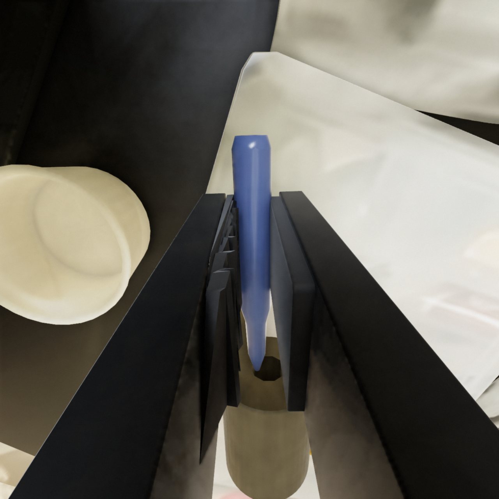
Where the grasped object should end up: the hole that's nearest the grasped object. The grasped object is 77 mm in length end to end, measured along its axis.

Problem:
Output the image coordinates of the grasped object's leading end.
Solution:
(257, 368)
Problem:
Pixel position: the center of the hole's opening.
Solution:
(268, 367)
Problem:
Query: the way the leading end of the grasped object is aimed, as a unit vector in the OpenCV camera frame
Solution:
[0.03, 0.91, 0.41]
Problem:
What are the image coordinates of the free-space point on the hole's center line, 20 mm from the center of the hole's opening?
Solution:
(268, 323)
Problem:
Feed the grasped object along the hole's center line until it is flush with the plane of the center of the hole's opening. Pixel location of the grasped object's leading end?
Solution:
(257, 375)
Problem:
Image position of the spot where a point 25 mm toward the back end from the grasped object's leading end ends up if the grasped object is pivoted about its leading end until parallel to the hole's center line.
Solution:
(256, 309)
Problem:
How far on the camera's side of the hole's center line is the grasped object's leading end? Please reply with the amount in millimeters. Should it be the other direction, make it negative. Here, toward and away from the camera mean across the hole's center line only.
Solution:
3.8
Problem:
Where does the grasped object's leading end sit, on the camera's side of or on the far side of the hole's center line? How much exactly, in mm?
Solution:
3.8 mm to the camera's side
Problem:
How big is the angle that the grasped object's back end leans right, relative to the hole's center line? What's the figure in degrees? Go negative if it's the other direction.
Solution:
-1
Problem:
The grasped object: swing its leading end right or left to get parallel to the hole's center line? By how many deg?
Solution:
1 degree left
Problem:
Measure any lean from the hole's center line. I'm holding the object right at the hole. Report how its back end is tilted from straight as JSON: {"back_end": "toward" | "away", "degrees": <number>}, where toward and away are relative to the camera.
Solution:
{"back_end": "toward", "degrees": 2}
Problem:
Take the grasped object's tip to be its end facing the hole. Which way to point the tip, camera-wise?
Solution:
Toward the camera.
